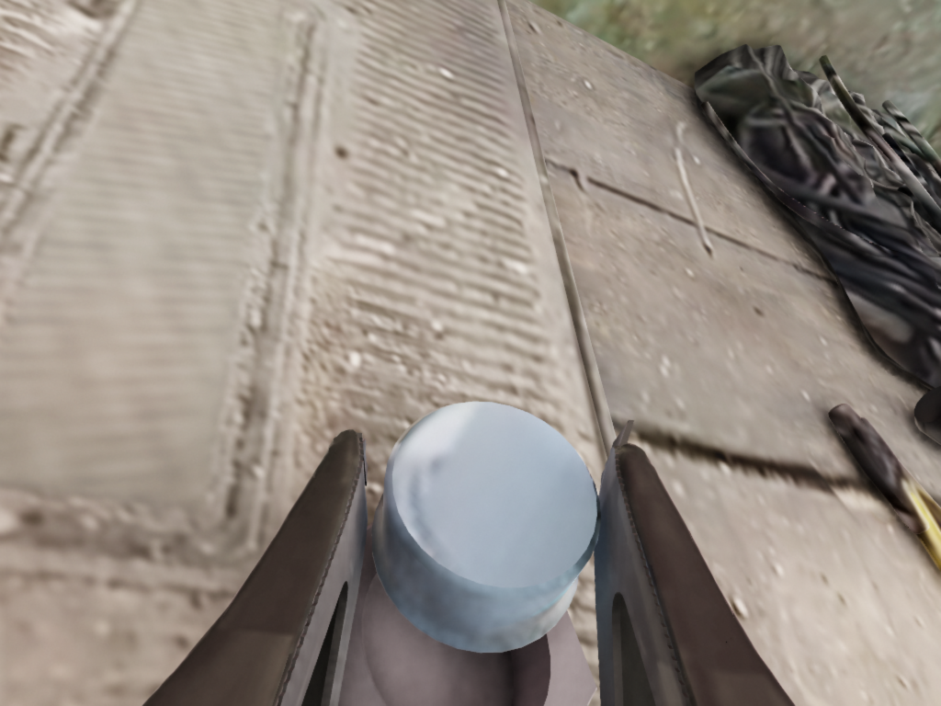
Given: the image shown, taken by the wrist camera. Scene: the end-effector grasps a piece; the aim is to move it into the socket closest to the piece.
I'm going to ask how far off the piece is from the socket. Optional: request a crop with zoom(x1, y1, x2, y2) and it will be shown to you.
zoom(160, 216, 650, 706)
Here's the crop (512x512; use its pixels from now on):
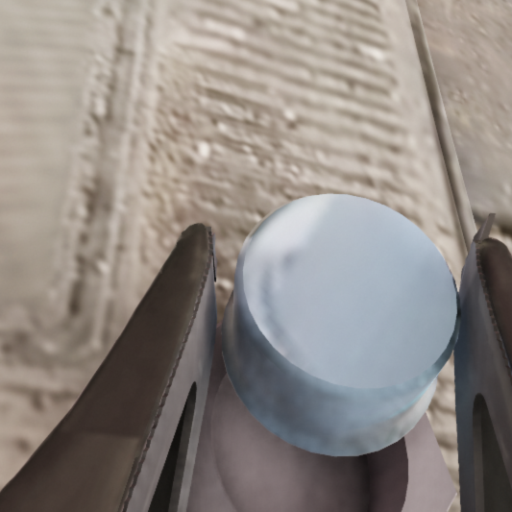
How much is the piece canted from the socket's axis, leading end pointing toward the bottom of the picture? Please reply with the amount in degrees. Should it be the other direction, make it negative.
10
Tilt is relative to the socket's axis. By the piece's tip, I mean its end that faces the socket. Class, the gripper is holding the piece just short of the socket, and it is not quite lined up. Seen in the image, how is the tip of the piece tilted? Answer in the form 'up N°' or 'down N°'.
down 10°
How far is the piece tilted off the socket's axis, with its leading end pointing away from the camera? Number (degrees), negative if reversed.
14
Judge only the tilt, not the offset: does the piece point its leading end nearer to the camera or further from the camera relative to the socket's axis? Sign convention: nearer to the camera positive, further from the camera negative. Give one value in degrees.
-14
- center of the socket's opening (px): [314, 440]
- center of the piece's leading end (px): [330, 343]
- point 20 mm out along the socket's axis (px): [379, 399]
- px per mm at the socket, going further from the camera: 5.4
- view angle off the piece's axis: 26°
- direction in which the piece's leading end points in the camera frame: [-0.19, 0.63, 0.76]
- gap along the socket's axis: 13.6 mm
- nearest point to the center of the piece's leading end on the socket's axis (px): [357, 413]
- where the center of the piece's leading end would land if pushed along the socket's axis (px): [291, 375]
